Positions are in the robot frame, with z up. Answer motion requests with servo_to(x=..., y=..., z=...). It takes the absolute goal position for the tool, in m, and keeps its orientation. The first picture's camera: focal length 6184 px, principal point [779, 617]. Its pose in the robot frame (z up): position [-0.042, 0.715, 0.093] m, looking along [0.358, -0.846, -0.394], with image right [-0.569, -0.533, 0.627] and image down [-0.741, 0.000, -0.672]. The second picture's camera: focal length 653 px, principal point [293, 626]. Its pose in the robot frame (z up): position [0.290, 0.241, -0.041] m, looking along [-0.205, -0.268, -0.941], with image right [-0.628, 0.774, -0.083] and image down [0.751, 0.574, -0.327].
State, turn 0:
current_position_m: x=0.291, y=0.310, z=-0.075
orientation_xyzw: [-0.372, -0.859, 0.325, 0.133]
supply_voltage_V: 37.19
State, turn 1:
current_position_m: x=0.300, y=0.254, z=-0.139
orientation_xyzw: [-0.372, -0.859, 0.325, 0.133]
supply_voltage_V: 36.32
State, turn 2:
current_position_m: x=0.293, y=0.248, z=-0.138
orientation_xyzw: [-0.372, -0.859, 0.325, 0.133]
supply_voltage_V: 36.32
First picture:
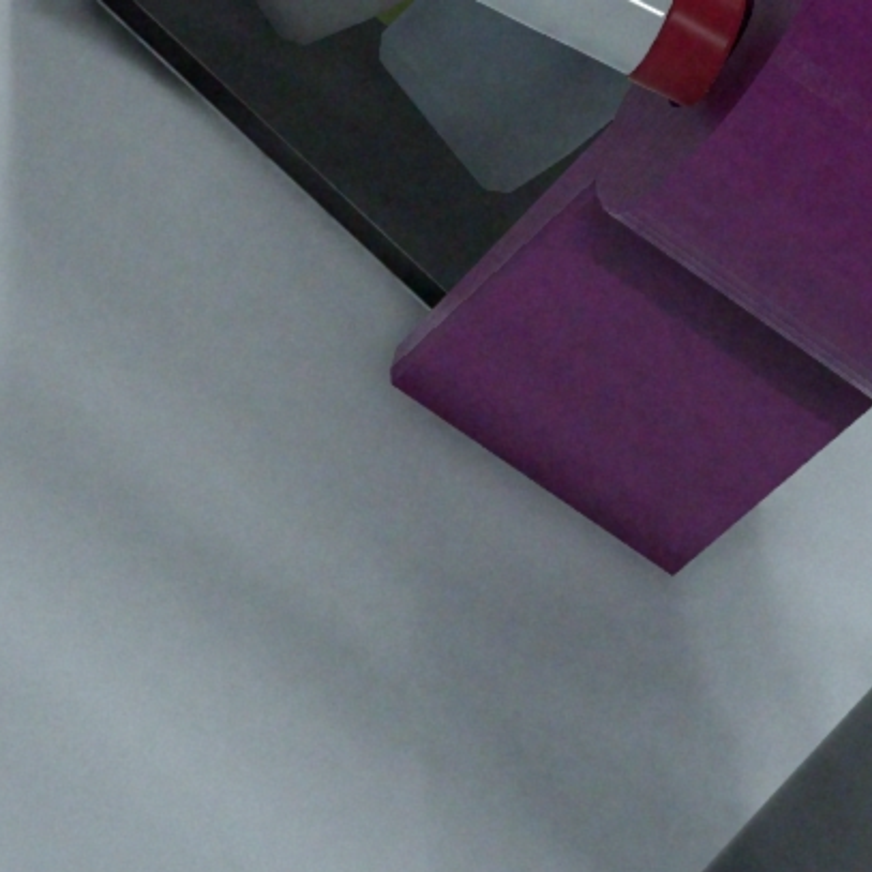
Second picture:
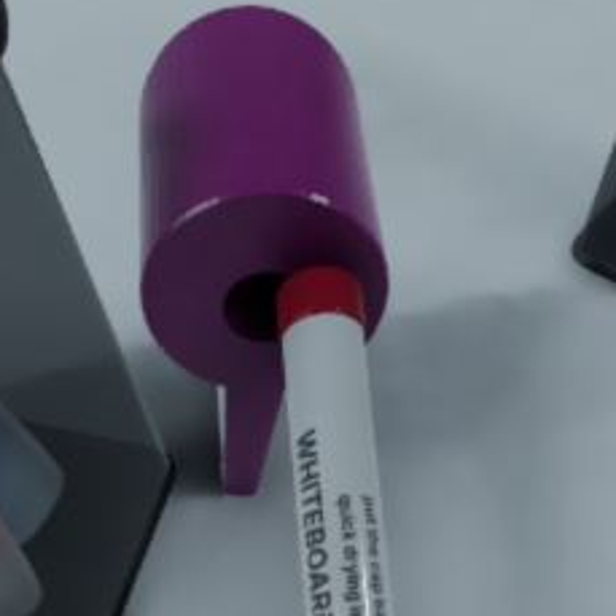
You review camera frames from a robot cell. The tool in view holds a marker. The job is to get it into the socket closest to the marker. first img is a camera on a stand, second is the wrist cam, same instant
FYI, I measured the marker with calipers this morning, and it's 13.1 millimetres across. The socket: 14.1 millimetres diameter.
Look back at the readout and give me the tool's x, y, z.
x=0.293, y=0.248, z=-0.138
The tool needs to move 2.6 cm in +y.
servo_to(x=0.293, y=0.274, z=-0.138)
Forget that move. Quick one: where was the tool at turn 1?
x=0.300, y=0.254, z=-0.139
